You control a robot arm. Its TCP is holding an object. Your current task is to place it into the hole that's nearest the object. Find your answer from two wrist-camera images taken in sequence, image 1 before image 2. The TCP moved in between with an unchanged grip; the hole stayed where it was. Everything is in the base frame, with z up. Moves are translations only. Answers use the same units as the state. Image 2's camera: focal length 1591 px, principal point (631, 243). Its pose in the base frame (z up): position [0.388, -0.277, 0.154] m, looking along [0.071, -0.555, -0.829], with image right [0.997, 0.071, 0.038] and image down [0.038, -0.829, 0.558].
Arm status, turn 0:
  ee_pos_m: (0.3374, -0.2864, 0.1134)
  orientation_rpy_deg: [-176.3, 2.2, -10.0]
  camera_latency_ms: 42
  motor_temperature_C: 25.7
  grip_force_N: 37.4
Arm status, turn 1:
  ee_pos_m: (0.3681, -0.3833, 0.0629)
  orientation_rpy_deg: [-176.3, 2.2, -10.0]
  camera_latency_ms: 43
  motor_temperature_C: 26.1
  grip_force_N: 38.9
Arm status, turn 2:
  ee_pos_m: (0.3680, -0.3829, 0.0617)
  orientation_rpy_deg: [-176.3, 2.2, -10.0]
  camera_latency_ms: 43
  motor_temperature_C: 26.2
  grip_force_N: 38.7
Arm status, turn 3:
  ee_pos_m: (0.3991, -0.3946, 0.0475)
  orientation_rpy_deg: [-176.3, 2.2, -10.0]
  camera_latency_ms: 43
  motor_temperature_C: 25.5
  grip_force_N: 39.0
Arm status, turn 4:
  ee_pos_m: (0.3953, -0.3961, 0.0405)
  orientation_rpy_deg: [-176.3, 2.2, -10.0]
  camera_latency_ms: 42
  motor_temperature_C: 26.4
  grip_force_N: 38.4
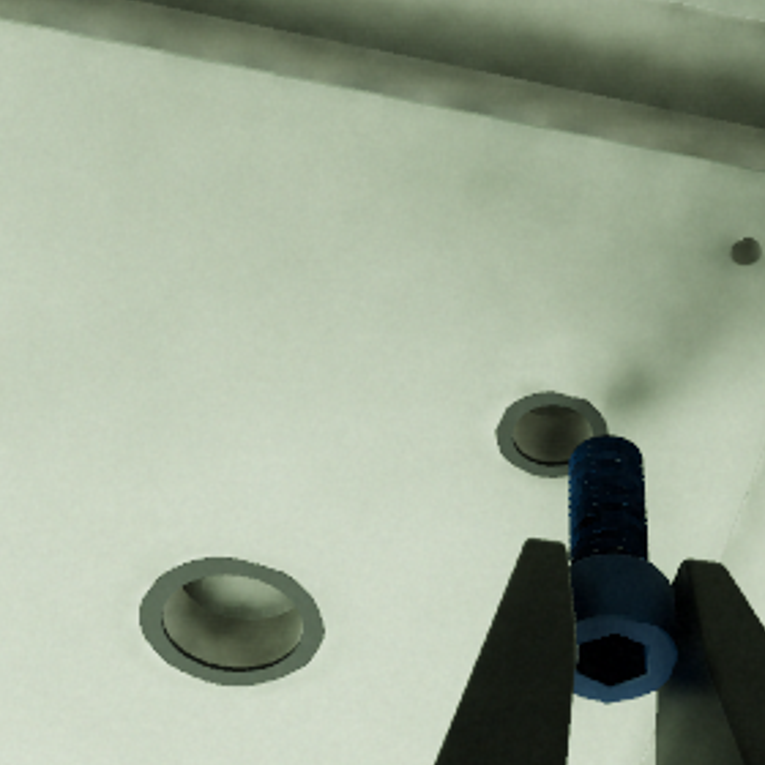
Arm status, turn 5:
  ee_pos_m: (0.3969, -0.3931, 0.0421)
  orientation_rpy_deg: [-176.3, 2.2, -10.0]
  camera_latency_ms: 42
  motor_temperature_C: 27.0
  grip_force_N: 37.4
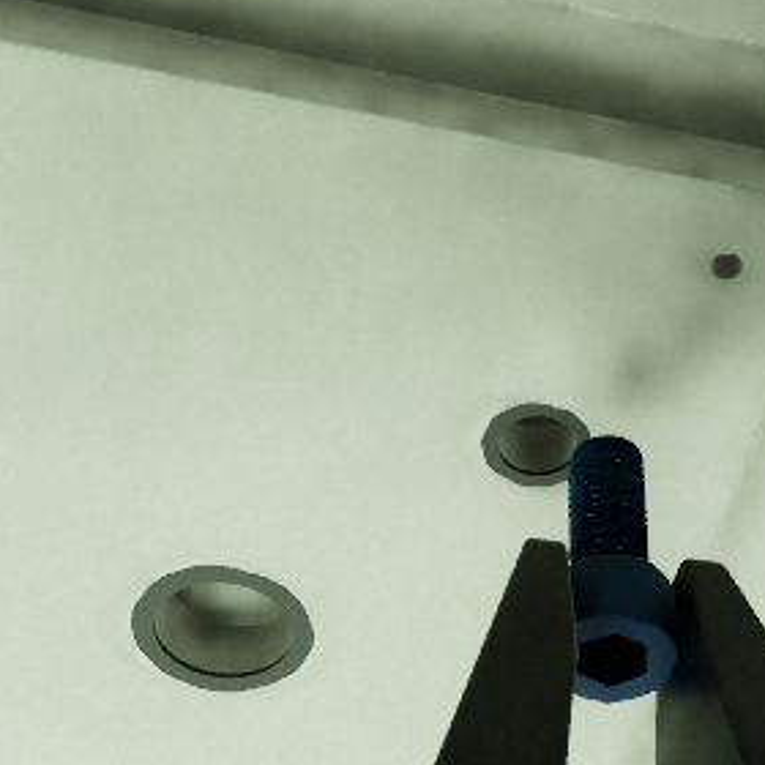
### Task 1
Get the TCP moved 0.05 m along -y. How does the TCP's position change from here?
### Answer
(0.0000, -0.0500, 0.0000)
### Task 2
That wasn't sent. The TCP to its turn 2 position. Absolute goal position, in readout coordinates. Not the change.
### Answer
(0.3680, -0.3829, 0.0617)
